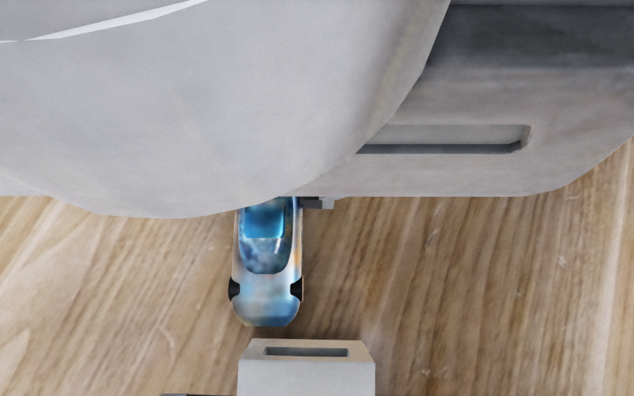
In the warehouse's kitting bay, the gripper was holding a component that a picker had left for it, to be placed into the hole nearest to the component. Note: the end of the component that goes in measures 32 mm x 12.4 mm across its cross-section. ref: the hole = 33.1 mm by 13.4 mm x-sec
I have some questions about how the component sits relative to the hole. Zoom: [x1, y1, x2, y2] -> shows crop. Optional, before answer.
[160, 156, 400, 396]
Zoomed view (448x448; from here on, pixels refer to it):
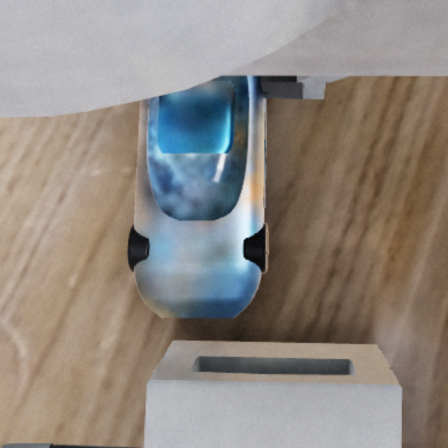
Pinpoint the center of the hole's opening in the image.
(274, 365)
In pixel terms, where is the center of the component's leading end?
(197, 318)
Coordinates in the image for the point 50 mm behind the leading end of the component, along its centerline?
(204, 103)
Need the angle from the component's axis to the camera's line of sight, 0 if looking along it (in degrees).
87 deg
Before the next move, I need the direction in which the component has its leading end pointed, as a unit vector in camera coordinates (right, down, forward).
[0.00, 0.97, -0.24]
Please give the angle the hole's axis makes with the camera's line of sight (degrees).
76 deg
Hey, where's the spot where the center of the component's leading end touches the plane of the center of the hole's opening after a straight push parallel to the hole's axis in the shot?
(196, 344)
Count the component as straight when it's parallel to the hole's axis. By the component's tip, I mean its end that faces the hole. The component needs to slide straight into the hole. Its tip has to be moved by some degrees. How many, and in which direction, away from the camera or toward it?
7 degrees, away from the camera.
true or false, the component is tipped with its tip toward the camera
true
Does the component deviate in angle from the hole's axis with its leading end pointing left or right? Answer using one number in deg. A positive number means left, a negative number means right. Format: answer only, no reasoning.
-1
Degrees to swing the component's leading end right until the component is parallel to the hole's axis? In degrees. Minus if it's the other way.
-1
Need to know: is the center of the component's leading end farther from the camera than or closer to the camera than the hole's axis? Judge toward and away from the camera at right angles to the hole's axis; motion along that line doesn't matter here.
Farther
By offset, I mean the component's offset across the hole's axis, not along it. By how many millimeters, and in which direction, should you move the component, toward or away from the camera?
18.1 mm toward the camera
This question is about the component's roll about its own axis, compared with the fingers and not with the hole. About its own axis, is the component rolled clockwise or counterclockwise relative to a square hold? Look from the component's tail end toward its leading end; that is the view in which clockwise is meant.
Clockwise
